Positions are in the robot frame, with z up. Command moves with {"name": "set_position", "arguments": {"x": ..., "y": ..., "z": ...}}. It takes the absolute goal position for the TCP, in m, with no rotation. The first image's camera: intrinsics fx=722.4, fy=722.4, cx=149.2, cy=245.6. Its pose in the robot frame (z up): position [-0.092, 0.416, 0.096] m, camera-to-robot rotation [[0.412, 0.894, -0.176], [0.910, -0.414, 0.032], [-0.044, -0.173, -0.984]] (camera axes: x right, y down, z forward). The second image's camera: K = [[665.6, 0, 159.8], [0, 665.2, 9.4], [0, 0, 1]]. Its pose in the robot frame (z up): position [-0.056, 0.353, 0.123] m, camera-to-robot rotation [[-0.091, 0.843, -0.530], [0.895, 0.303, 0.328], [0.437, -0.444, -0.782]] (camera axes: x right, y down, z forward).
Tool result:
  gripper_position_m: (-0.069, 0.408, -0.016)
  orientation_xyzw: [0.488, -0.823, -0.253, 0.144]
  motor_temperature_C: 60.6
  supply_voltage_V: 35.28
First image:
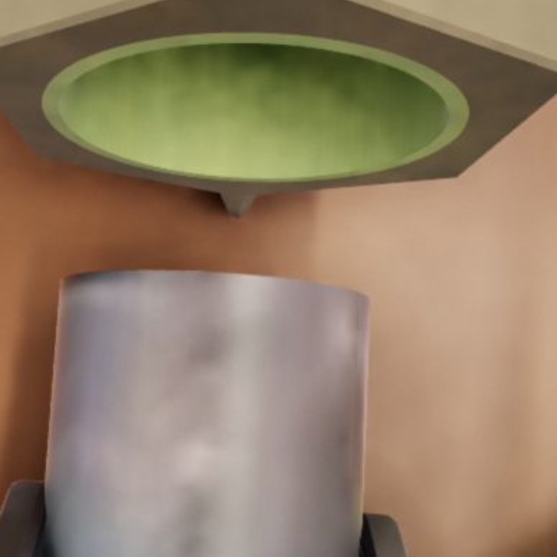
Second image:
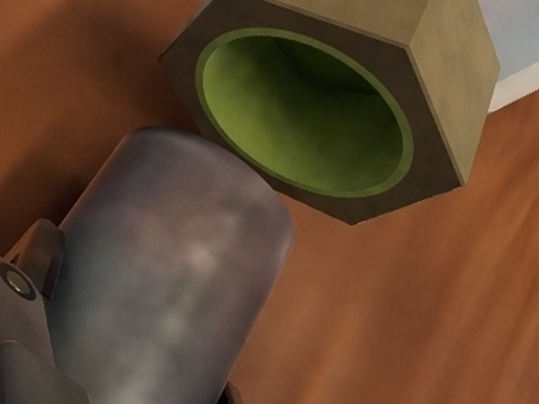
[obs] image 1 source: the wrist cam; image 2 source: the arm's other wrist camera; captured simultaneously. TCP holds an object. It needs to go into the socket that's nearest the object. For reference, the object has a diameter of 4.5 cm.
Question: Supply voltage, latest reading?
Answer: 35.28 V
